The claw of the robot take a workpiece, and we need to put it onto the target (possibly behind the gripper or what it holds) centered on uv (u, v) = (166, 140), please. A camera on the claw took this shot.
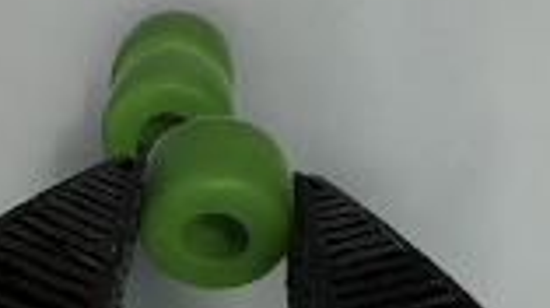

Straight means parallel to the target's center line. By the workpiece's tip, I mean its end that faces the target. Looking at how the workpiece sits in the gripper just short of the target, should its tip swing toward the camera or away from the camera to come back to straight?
Its tip should swing 13° away from the camera.

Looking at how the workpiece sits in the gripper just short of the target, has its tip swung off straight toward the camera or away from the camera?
Its tip has swung 13° toward the camera.

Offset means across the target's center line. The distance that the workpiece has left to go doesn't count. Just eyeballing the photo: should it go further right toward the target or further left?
It should go further left.

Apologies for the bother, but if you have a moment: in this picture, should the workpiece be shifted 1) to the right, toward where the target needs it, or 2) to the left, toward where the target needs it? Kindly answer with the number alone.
2

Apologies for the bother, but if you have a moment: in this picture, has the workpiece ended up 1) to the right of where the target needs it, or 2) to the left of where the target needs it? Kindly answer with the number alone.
1

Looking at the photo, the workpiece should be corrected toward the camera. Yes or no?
No
